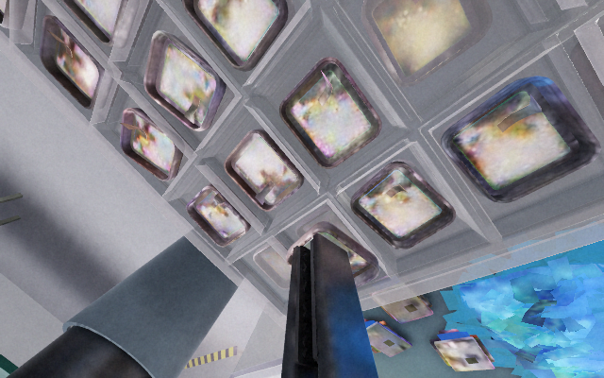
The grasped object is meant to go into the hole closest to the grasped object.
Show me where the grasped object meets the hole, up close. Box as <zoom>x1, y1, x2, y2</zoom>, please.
<zoom>190, 80, 420, 310</zoom>
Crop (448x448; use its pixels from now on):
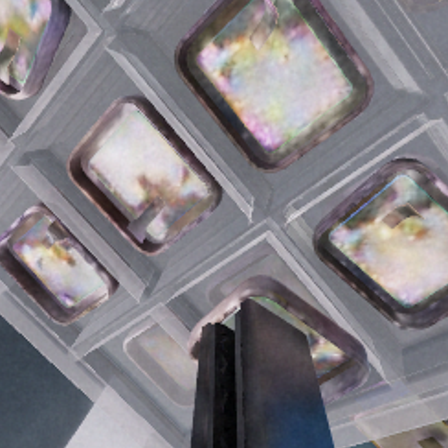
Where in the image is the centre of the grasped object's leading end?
x=275, y=340
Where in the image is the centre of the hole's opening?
x=268, y=345
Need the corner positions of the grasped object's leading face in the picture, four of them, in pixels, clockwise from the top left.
x=186, y=331, x=259, y=263, x=375, y=349, x=288, y=401
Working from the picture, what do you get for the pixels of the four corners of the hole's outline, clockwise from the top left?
x=158, y=307, x=265, y=237, x=391, y=387, x=271, y=429
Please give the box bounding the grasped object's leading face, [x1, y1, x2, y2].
[186, 263, 375, 401]
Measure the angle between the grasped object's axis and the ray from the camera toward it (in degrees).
47°
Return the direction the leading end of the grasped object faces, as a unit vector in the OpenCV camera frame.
[0.19, -0.48, 0.86]
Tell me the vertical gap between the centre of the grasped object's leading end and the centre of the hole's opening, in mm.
5.4 mm
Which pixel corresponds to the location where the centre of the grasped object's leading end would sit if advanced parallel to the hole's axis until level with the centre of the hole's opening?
x=278, y=328
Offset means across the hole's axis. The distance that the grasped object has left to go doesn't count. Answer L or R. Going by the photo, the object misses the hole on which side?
R
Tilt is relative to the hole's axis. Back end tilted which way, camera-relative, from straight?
Away from the camera.
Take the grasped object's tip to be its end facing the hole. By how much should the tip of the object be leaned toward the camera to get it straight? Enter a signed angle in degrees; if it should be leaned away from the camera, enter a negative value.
-5°
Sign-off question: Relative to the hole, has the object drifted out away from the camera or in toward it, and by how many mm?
In toward the camera, 7.9 mm
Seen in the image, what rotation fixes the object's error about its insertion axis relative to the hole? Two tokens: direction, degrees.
clockwise 11
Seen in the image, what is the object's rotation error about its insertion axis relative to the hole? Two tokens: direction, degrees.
anticlockwise 11
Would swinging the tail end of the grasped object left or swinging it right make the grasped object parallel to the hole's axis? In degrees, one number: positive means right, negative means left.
-5
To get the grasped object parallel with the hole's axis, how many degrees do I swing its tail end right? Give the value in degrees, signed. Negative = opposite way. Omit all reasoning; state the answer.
-5
